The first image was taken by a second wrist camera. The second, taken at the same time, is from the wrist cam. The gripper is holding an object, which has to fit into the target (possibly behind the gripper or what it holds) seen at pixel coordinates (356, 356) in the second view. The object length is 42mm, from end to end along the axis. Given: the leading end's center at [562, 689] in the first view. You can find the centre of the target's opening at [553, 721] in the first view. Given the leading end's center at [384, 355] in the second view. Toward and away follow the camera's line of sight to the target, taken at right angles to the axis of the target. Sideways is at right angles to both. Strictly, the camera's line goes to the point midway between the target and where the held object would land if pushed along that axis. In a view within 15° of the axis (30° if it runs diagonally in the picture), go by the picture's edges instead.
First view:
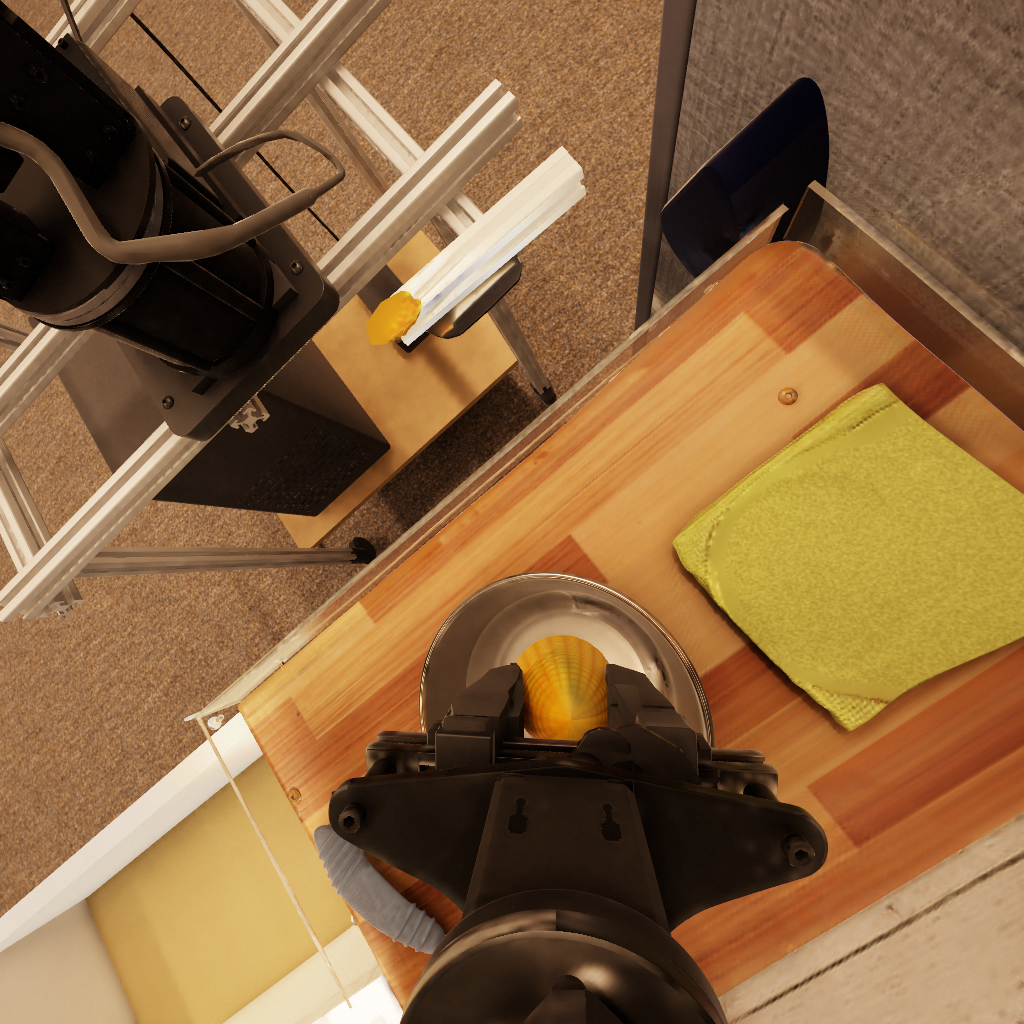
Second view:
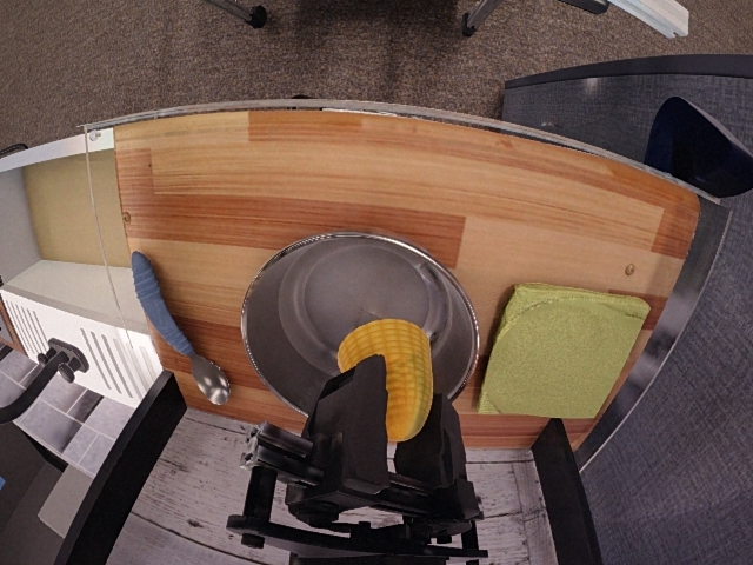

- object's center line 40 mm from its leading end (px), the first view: [569, 718]
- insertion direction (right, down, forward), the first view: [0.26, 0.08, 0.96]
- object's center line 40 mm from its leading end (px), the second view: [401, 433]
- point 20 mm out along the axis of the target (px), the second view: [350, 387]
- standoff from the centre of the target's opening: 7 mm
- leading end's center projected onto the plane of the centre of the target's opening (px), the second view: [385, 345]
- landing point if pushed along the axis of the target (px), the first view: [565, 684]
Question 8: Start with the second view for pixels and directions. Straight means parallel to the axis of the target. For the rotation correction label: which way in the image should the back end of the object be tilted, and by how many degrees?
Left, 12°
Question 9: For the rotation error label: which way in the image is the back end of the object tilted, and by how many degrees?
Right, 12°
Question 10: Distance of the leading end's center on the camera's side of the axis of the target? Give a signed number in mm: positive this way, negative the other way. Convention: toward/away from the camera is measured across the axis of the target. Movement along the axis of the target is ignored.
9
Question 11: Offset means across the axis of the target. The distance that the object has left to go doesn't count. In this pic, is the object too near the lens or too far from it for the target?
Too near
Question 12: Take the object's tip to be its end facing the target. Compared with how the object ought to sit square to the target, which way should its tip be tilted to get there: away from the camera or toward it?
Away from the camera
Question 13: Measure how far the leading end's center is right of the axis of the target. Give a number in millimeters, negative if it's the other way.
13
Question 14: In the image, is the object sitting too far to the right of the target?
Yes
